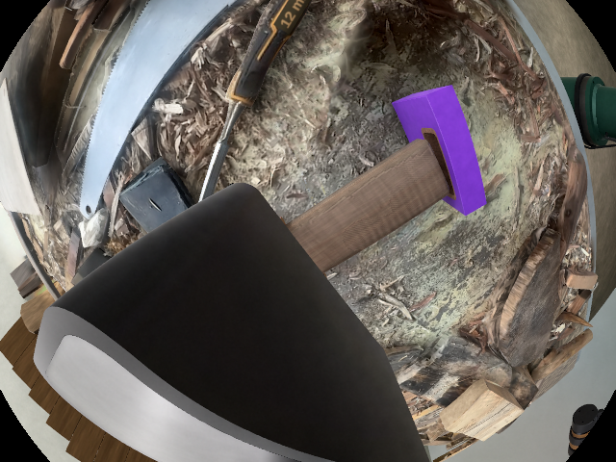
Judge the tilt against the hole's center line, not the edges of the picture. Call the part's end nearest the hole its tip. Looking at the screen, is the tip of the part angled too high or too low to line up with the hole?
Too high
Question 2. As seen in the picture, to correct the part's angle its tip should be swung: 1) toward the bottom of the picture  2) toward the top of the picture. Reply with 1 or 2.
1
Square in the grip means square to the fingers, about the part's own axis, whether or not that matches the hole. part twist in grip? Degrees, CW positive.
+3°
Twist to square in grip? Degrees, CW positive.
-3°
